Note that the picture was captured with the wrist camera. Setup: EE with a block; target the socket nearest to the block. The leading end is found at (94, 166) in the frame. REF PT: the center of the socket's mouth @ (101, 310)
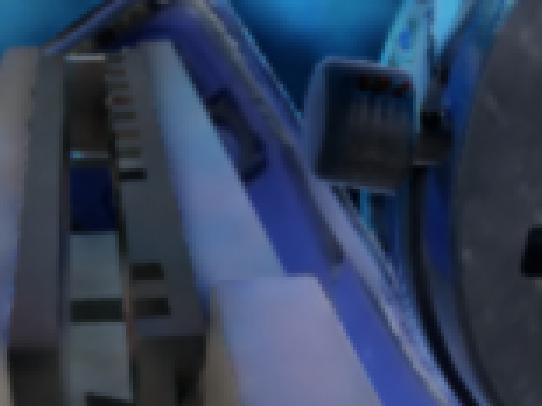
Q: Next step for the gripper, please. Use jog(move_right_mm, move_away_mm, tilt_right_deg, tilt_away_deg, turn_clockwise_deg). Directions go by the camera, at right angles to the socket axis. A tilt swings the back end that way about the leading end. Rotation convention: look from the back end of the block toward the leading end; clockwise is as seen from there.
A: jog(0.2, -0.8, 0, -1, 6)

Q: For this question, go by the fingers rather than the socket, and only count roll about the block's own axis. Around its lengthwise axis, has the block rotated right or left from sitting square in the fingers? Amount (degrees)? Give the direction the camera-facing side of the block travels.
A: Hard to tell from this view: probably between 7.0° left and 22.0° right. I'd look again from closer, or from another side.

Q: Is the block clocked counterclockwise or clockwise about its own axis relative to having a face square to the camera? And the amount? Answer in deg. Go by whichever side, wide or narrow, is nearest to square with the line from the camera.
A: Unclear from this view: somewhere between 3.0° counterclockwise and 32.0° counterclockwise. A closer look or another angle would help.
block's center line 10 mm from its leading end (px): (90, 78)
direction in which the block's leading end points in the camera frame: [0.04, 0.98, 0.18]
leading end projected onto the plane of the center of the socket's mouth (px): (99, 307)
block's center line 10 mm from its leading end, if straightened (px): (90, 79)
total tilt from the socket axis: 0.7°
